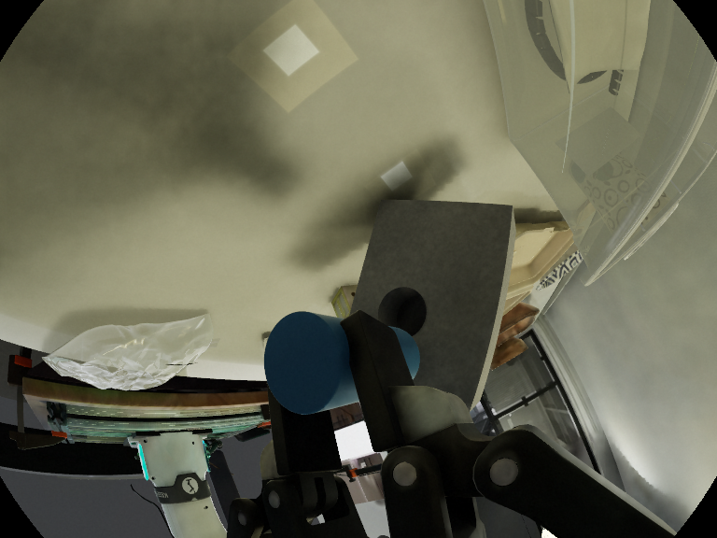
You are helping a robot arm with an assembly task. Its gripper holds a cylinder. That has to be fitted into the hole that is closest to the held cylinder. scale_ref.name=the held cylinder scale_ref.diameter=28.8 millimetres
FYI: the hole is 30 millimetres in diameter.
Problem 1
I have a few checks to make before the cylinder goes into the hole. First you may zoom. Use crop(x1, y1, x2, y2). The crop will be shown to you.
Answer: crop(170, 220, 470, 520)
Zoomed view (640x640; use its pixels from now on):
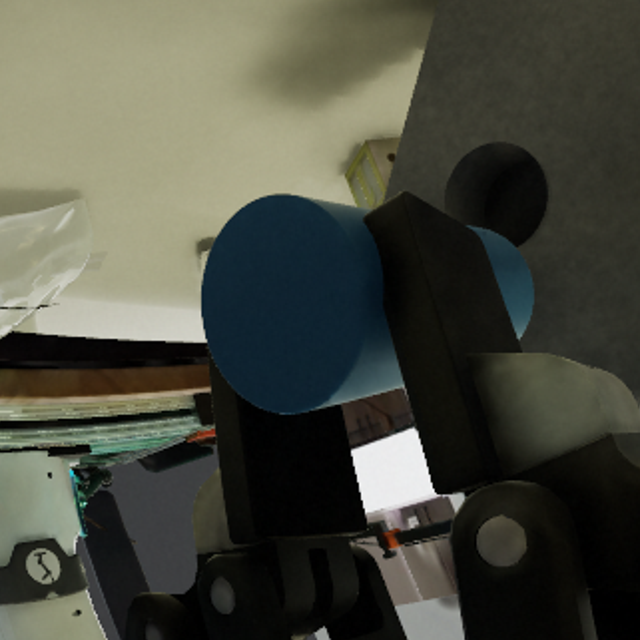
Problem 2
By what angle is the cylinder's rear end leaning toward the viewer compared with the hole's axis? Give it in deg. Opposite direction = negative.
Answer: 1
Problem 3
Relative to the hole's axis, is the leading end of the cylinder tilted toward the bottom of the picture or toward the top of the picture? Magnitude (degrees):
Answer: 1 degree up
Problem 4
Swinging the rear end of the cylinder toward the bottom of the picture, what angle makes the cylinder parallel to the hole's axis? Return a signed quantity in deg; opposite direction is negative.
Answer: -1
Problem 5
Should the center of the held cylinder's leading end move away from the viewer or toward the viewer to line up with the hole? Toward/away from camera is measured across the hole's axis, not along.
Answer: away
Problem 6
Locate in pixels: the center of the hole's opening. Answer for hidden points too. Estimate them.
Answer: [494, 197]
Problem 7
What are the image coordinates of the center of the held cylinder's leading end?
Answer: [469, 295]
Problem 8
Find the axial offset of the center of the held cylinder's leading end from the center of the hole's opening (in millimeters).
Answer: 31
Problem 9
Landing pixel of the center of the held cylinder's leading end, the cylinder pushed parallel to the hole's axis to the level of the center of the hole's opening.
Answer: [523, 294]
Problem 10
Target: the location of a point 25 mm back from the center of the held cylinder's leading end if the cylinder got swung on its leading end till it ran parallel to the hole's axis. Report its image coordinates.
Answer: [405, 295]
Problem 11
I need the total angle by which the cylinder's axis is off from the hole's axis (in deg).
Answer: 2
